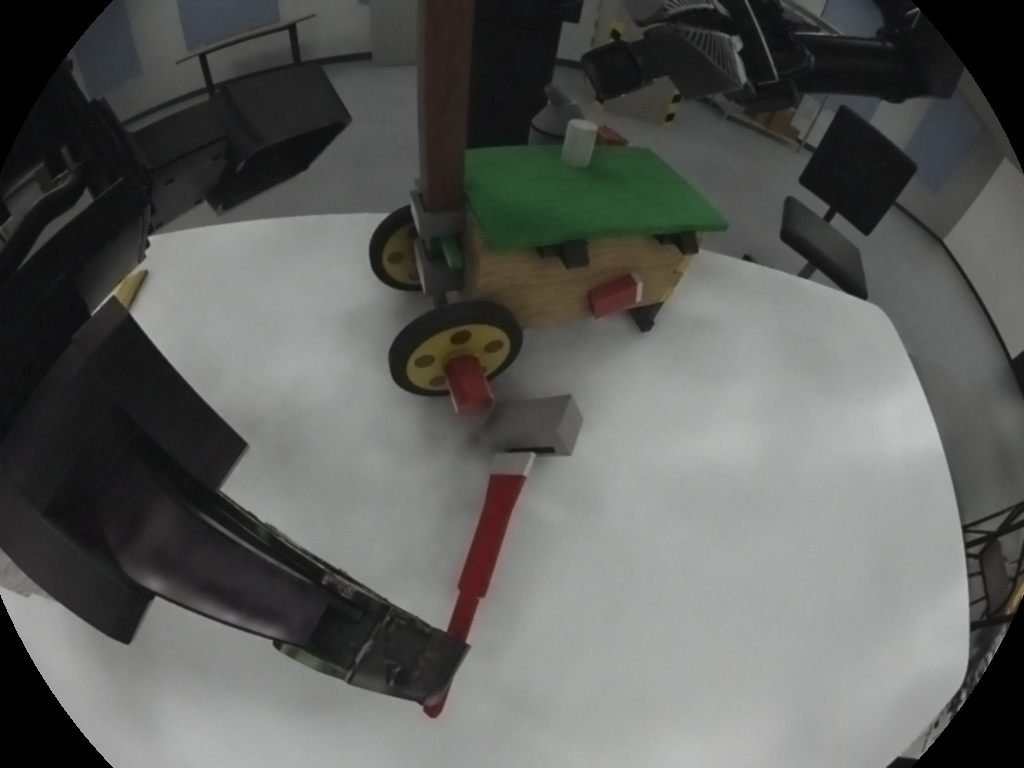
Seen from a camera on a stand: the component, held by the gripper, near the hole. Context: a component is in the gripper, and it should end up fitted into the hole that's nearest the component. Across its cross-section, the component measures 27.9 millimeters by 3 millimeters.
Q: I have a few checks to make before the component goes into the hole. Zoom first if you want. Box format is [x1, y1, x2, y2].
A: [400, 410, 670, 680]
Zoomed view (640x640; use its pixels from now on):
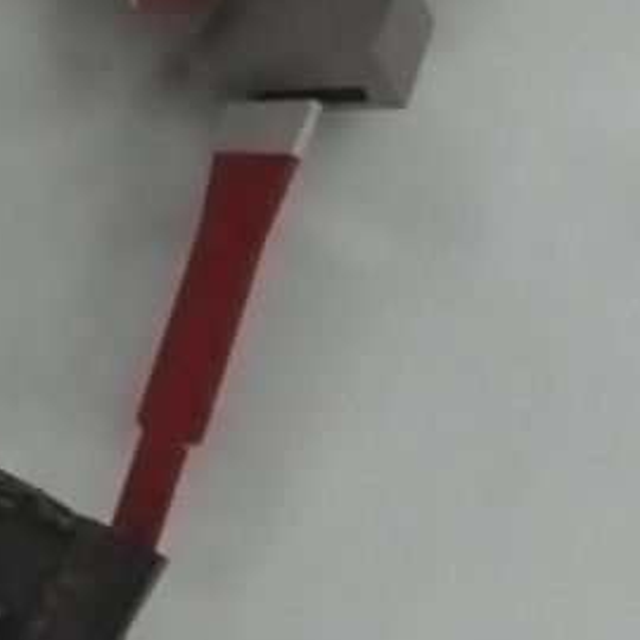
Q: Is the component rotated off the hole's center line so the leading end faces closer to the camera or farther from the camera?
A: closer
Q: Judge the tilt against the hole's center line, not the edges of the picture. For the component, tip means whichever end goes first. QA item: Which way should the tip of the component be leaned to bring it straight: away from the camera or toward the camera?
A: The tip should be leaned 16° away from the camera.
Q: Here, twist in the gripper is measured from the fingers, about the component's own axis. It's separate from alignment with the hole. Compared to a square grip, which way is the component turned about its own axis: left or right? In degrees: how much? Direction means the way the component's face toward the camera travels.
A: 8° left
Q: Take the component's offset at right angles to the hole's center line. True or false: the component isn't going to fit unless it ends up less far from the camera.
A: False
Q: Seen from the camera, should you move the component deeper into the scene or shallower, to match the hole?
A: Deeper
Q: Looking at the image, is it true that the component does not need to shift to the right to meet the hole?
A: No
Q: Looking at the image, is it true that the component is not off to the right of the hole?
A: Yes
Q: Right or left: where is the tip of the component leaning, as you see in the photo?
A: left
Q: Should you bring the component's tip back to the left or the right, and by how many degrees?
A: The right, 7°
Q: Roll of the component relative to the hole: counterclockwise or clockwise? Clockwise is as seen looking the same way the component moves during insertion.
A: counterclockwise
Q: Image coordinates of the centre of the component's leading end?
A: (271, 103)
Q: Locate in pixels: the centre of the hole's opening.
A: (307, 96)
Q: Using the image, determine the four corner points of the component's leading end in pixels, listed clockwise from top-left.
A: (223, 102), (315, 98), (324, 104), (233, 108)
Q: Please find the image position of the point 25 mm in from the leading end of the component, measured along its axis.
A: (237, 213)
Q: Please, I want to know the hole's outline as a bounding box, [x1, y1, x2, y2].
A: [247, 86, 370, 105]
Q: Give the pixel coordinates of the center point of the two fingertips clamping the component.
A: (114, 587)
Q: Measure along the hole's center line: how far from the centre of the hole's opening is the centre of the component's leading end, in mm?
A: 7 mm
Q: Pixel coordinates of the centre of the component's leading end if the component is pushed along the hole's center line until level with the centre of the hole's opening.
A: (283, 78)
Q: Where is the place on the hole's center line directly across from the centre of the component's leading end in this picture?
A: (296, 122)
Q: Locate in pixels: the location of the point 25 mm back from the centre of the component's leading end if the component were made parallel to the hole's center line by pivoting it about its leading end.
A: (228, 197)
